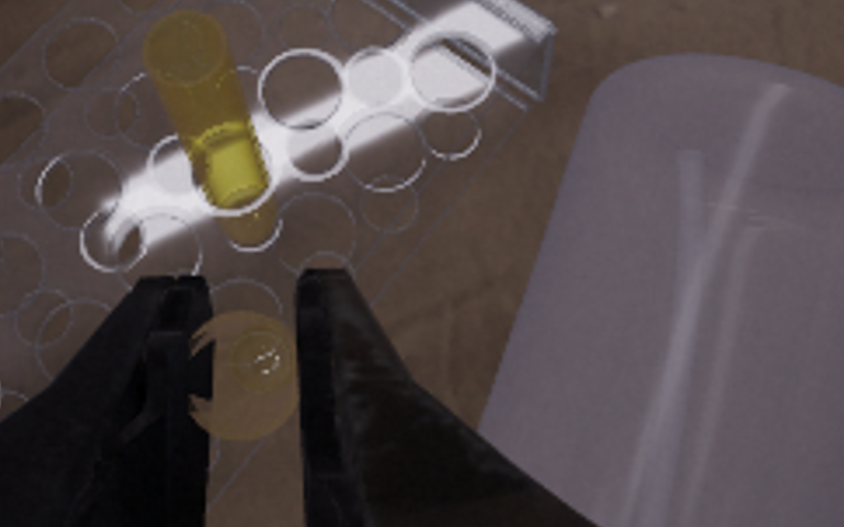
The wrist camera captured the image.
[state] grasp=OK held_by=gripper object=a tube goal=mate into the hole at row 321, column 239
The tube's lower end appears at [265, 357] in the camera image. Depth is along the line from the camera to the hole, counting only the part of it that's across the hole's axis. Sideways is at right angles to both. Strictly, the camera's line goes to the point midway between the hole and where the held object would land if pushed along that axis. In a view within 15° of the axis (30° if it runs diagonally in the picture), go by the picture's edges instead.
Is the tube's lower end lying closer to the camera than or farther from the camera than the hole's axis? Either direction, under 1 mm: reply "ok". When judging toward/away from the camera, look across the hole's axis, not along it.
Closer

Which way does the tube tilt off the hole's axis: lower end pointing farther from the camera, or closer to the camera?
Farther

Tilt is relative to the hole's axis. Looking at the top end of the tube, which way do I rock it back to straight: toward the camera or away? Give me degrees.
Away from the camera, 16°

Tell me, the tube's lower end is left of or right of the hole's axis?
Right

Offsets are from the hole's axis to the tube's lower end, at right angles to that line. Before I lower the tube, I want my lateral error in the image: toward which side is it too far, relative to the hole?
The right.

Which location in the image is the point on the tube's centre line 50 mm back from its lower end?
[251, 367]

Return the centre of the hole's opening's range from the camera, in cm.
22.4 cm

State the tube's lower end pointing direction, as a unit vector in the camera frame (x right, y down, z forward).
[0.00, 0.24, 0.97]

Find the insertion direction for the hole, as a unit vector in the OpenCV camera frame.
[0.08, 0.48, 0.87]

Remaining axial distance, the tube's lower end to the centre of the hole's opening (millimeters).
11 mm

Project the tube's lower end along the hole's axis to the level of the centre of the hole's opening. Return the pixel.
[273, 375]

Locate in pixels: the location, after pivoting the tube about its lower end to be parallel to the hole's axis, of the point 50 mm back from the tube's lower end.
[216, 252]
